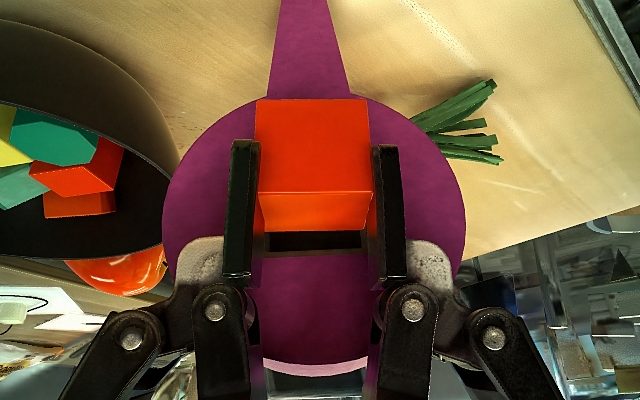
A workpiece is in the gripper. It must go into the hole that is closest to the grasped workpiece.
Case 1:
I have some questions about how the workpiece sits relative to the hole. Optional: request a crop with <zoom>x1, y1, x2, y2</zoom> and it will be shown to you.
<zoom>210, 90, 400, 280</zoom>
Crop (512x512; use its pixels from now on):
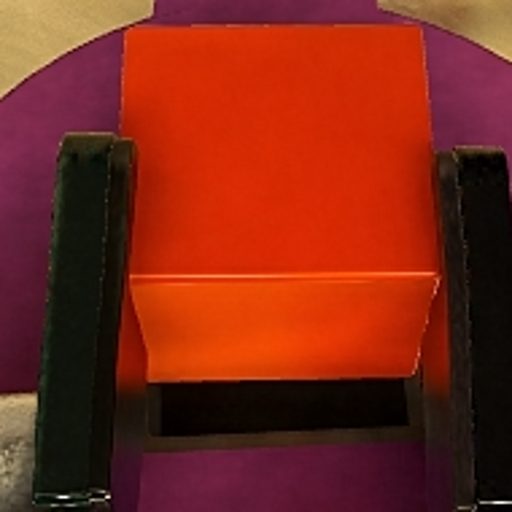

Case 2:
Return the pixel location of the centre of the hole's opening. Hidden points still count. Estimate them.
(281, 310)

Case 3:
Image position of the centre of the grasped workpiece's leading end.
(276, 264)

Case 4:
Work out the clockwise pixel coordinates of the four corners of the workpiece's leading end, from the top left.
(148, 157), (399, 154), (415, 380), (140, 384)

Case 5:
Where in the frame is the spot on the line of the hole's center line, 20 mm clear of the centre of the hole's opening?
(280, 232)

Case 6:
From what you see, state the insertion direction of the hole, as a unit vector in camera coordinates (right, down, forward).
[-0.01, 0.46, 0.89]

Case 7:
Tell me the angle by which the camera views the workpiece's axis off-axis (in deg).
27°

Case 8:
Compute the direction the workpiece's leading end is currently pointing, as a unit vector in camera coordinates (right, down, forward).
[-0.02, 0.44, 0.90]

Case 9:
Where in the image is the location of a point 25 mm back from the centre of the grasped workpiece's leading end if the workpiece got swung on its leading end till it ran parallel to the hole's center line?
(274, 149)

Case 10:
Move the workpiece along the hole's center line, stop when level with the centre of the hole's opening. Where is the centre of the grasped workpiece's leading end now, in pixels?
(276, 297)

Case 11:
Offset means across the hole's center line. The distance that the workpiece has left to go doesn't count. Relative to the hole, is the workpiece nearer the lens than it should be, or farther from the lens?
Farther

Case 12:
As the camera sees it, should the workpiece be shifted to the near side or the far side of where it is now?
the near side

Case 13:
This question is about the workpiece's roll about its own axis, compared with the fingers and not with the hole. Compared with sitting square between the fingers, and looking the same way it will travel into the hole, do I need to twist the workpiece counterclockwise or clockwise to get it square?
clockwise

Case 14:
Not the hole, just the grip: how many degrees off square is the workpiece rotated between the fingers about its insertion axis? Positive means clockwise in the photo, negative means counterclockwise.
-2°

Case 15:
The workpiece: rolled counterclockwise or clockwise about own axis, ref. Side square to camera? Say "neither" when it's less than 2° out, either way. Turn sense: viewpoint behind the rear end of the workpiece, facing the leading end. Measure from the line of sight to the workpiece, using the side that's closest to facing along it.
neither

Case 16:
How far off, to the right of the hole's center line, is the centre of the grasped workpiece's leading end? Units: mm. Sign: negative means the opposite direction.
-1

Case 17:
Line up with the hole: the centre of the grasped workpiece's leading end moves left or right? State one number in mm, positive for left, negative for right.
-1
